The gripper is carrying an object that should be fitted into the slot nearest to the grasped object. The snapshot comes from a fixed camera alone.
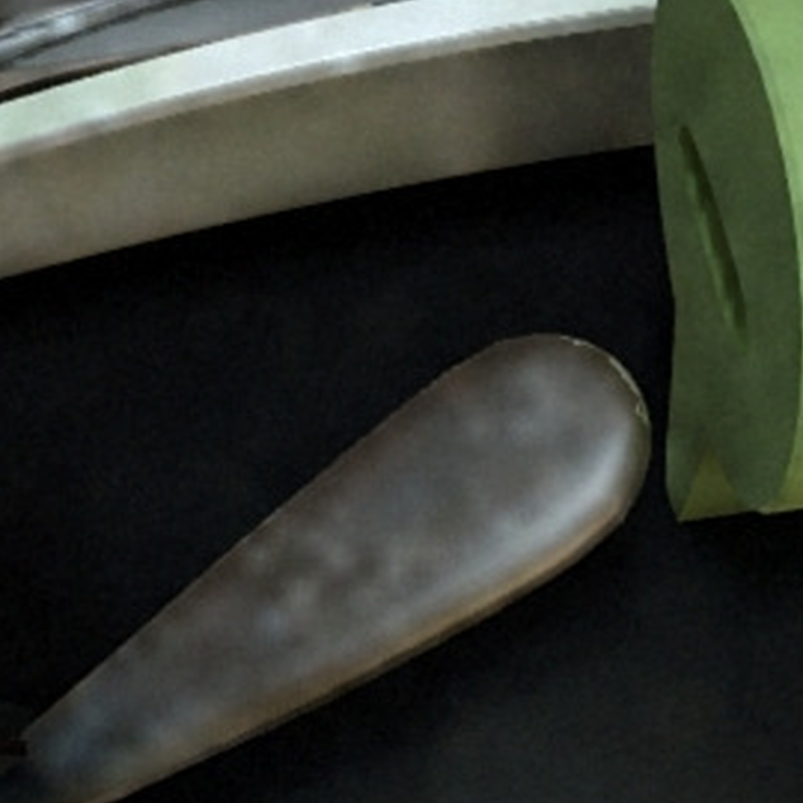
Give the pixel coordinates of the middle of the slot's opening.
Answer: (712, 233)
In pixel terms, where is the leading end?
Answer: (630, 376)
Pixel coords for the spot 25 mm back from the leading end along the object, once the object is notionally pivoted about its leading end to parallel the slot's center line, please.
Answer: (335, 417)
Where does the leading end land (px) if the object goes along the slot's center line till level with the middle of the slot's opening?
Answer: (725, 363)
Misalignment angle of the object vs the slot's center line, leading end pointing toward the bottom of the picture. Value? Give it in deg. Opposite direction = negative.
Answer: -27
